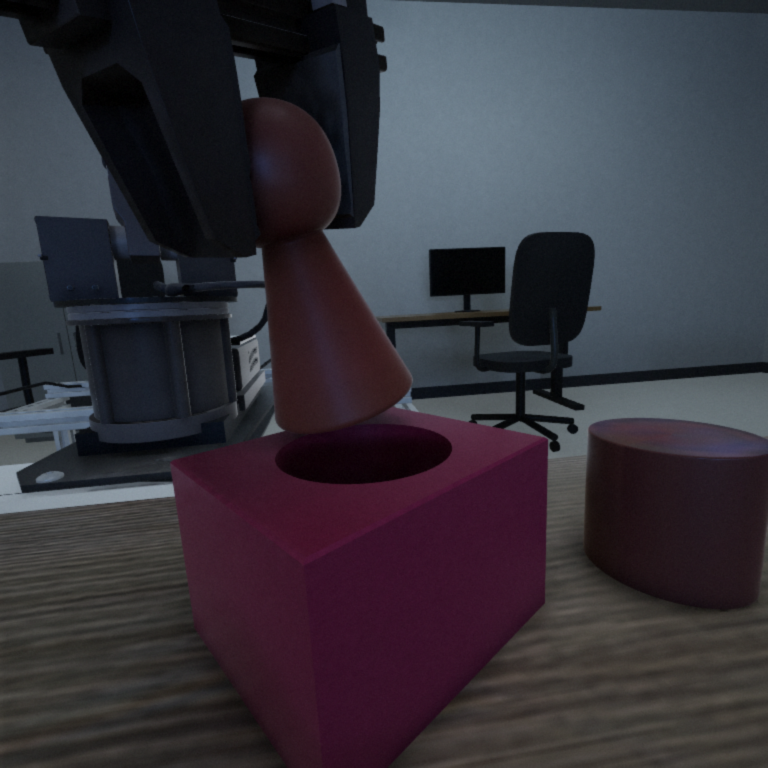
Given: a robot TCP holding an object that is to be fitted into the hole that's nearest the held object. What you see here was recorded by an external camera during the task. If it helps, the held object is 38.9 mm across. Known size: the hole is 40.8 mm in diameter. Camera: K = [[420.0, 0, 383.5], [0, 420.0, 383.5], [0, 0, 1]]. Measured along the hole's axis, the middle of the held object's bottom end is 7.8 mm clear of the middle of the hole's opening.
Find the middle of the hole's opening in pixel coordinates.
(364, 448)
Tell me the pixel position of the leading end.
(345, 399)
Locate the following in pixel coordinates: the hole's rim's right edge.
(449, 441)
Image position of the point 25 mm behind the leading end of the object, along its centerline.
(316, 312)
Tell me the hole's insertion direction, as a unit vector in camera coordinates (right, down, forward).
[0.05, 0.98, 0.18]
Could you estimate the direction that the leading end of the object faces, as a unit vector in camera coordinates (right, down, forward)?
[0.26, 0.90, 0.35]
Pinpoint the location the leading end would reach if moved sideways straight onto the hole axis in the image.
(362, 415)
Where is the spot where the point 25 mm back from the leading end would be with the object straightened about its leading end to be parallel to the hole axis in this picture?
(338, 307)
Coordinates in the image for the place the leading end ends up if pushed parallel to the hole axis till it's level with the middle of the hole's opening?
(347, 426)
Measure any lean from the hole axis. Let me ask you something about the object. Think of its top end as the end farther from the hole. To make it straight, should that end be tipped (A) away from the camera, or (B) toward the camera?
A
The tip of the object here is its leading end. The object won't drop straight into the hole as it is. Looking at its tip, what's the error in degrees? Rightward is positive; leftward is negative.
+13°
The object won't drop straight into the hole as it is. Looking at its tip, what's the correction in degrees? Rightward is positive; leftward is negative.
-13°
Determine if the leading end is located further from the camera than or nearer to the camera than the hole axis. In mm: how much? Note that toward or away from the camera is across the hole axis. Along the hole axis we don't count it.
19.9 mm further
